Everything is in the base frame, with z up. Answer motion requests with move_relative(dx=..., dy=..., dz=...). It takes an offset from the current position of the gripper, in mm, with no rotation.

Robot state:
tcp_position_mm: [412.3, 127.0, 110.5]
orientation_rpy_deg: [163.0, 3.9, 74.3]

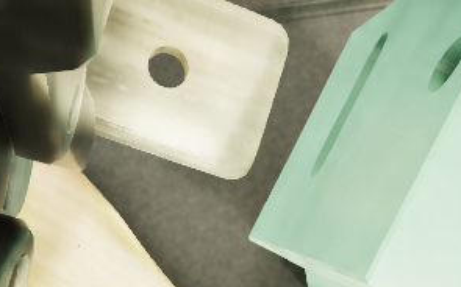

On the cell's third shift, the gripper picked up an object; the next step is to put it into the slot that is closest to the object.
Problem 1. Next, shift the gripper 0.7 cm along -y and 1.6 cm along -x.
move_relative(dx=-16.0, dy=-7.0, dz=0.0)
